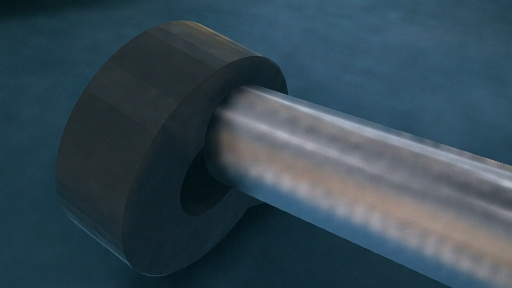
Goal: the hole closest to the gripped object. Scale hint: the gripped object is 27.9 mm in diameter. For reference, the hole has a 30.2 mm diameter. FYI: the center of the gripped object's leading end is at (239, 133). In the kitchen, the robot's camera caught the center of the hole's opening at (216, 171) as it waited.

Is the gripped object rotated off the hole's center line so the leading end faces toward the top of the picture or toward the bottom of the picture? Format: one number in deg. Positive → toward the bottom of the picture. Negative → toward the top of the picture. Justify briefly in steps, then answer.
Leading end at (239, 133)
50 mm back along its center line: (404, 197)
If it were straight, that would be at (401, 228)
The difference has a component of 26.1 px toward the top of the picture
At about 4.31 px/mm, that's 26.1 / 4.31 = 6.1 mm
Its tail end leans asin(6.1 / 50) = 7° that way, so its leading end points toward the bottom of the picture
Final answer: 7

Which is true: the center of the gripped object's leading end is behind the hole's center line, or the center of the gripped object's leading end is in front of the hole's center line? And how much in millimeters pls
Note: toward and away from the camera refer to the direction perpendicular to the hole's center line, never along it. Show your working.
Leading end at (239, 133), hole at (216, 171)
Gap along the axis ≈ 5.7 mm
Pushed straight in, it lands at (223, 124)
Its miss has a component of 18.0 px toward the viewer
Scale that way ≈ 1.65 px/mm
Offset = 18.0 / 1.65 = 10.9 mm
Final answer: 10.9 mm in front

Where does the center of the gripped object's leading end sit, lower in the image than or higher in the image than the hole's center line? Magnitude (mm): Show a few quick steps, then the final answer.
Leading end at (239, 133), hole at (216, 171)
Gap along the axis ≈ 5.7 mm
Pushed straight in, it lands at (223, 124)
Its miss has a component of 43.6 px toward the top of the picture
Scale that way ≈ 3.53 px/mm
Offset = 43.6 / 3.53 = 12.4 mm
Final answer: 12.4 mm higher

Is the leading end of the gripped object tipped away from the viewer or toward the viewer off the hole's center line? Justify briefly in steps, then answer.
If it were straight, the gripped object would be seen about 63° from end-on
It's seen about 53° from end-on
Its tail end leans 63 - 53 = 10° toward the viewer, so its leading end points away from the viewer
Final answer: away

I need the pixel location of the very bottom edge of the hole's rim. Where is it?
(189, 215)

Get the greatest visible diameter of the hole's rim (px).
104

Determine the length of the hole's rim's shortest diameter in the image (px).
47
